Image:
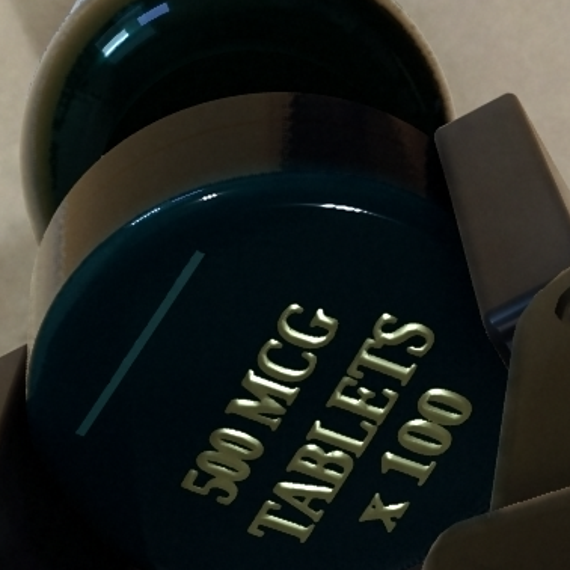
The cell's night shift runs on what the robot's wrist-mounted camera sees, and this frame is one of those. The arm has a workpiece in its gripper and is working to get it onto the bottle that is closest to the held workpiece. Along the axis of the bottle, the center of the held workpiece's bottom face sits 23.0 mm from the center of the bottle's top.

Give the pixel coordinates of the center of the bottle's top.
(250, 205)
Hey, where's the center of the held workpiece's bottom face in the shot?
(269, 303)
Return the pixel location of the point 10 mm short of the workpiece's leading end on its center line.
(282, 376)
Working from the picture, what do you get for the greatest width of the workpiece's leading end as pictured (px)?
479 px
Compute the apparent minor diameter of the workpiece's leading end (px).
402 px
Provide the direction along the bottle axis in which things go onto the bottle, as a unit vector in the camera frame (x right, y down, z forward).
[0.01, -0.10, 1.00]
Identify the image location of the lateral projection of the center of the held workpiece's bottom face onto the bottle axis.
(264, 261)
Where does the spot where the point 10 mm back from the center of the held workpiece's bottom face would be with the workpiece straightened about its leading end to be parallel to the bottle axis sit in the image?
(277, 337)
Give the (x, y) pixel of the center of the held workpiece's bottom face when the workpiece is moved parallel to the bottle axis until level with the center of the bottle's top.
(255, 241)
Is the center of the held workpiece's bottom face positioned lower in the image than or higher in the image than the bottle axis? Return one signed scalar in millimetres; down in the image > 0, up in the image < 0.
4
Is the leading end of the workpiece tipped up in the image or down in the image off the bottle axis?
Up
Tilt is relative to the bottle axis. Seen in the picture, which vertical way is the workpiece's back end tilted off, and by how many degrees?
Down, 19°
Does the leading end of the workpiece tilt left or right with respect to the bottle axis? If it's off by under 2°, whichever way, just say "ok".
Left
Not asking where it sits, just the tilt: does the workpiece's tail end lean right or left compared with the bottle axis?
Right
